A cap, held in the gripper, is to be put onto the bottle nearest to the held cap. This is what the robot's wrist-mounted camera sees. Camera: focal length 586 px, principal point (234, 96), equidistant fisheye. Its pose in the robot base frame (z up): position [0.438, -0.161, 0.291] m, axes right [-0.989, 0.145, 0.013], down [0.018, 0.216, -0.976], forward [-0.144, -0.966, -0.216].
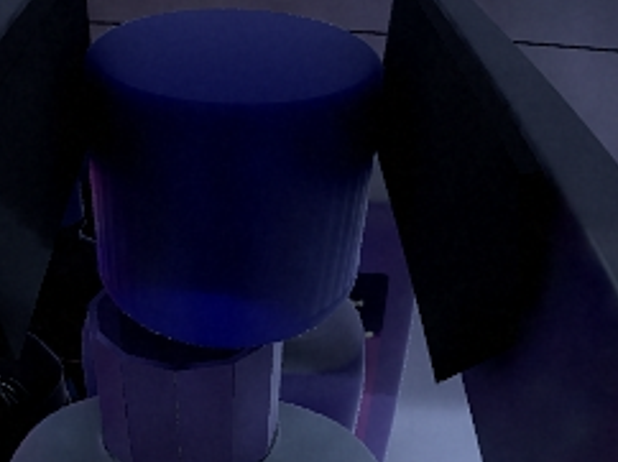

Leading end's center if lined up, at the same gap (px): (182, 239)
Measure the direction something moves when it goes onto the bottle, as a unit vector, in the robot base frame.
[0.00, 0.00, -1.00]
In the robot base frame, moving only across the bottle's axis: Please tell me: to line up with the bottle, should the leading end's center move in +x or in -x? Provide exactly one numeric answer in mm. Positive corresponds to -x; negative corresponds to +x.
-6.6
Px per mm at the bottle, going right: 5.9
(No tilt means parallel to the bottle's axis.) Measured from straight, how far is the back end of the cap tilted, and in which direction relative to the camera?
11.1°, toward the camera
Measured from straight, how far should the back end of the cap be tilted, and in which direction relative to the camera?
11.1°, away from the camera
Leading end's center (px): (228, 253)
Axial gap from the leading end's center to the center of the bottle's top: 13.4 mm
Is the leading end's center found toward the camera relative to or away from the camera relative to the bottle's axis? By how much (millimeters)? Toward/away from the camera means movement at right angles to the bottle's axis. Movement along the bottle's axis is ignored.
Toward, 4.7 mm
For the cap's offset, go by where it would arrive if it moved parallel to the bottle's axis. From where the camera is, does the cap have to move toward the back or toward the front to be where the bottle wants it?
back
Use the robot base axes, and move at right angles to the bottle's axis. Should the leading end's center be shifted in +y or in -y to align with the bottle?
-y
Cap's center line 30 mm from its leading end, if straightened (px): (230, 55)
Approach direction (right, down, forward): [-0.01, 0.98, 0.22]
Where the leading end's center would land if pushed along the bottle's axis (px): (227, 325)
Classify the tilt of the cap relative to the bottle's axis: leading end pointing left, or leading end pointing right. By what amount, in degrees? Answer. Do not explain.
Left, 0.3°
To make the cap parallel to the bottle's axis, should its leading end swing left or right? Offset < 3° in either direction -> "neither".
neither
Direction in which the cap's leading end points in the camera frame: [-0.03, 0.92, 0.40]
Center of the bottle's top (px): (184, 309)
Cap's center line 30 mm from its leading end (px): (233, 66)
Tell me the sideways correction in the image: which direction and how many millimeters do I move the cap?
Left, 7.1 mm
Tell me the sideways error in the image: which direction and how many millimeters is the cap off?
Right, 7.1 mm
